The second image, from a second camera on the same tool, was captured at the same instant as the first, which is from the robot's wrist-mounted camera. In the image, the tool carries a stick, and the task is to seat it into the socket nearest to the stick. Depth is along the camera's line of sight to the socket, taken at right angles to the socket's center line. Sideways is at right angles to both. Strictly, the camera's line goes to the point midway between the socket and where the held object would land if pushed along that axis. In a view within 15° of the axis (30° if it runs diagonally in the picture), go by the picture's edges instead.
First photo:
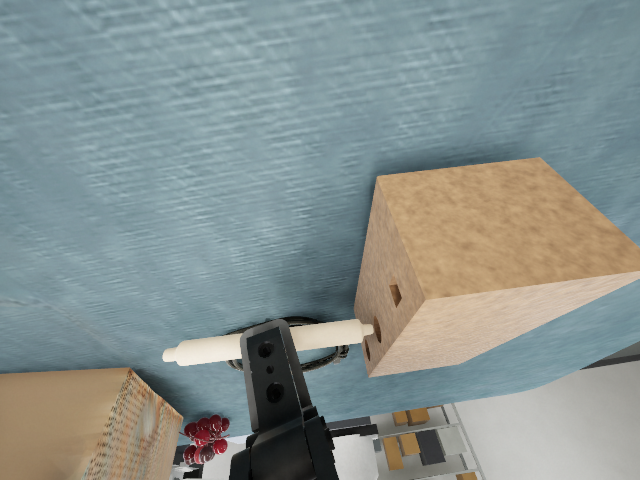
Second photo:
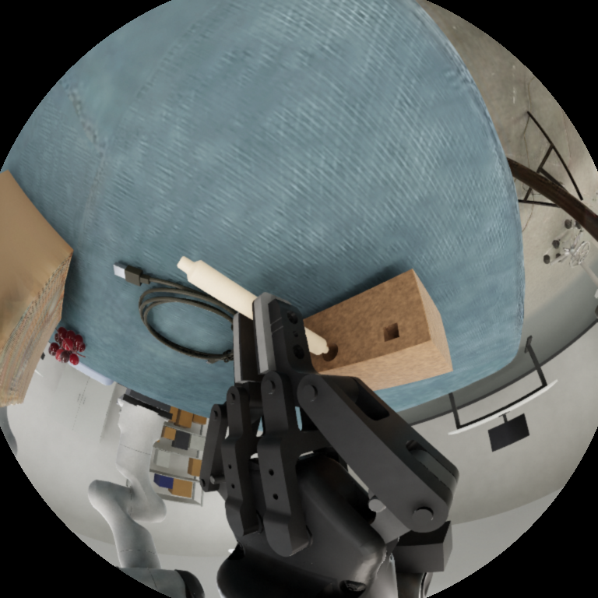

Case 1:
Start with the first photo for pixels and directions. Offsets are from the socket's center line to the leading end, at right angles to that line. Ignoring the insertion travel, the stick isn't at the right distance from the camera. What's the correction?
Bring it closer to the camera.

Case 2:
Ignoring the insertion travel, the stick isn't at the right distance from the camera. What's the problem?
It's too far from the camera.

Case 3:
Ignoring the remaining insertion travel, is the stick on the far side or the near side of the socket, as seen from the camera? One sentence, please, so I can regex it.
It is on the far side.
